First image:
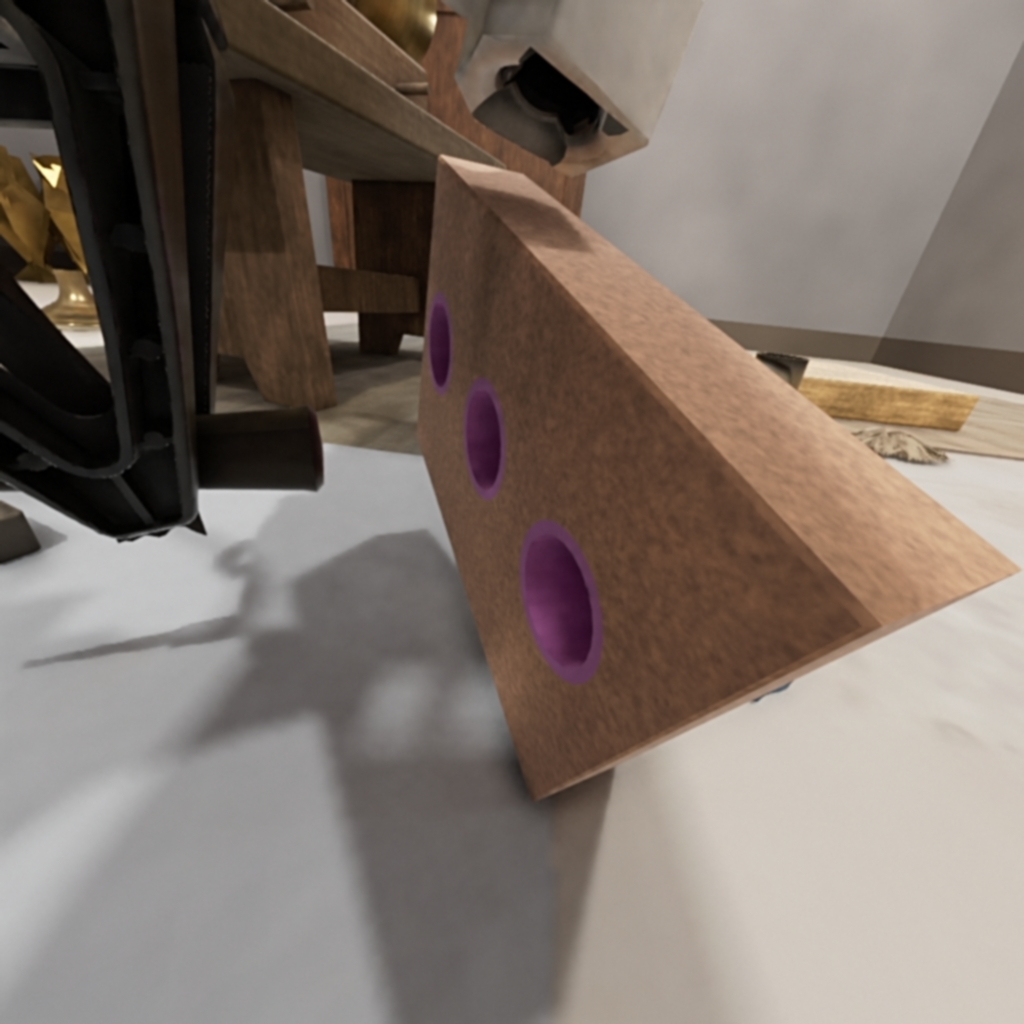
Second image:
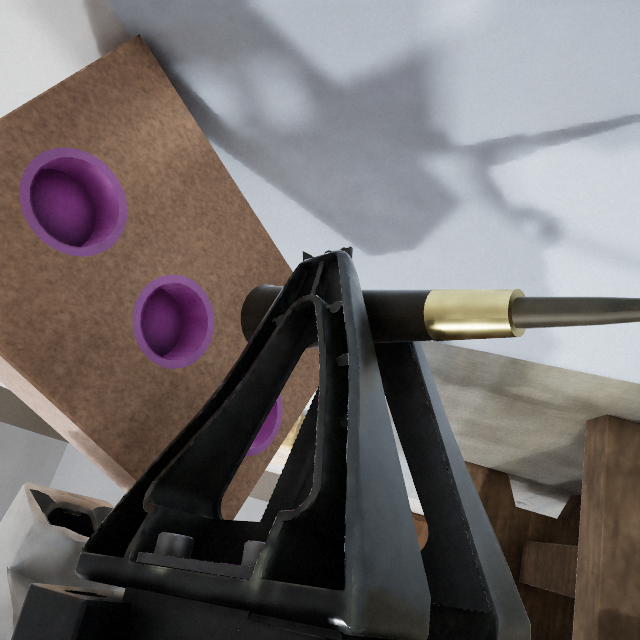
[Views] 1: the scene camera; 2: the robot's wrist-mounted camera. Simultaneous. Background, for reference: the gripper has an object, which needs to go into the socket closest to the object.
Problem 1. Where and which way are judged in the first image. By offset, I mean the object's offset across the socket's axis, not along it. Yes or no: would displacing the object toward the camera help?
Yes
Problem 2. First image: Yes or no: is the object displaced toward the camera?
No
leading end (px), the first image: (323, 448)
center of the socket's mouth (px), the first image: (481, 440)
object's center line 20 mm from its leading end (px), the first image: (212, 452)
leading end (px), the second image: (262, 319)
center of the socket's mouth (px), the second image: (175, 321)
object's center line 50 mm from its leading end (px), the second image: (420, 315)
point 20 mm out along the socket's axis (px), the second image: (215, 319)
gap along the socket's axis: 35 mm
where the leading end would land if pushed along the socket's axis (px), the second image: (188, 322)
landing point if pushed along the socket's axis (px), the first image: (475, 441)
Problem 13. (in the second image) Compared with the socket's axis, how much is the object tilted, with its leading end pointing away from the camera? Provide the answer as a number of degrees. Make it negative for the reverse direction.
0.7
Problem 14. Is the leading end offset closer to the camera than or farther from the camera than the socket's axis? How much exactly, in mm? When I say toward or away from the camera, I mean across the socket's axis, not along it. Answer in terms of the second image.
farther, 4 mm
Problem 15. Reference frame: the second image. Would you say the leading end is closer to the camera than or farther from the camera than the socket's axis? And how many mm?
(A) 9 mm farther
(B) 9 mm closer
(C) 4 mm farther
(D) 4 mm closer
C
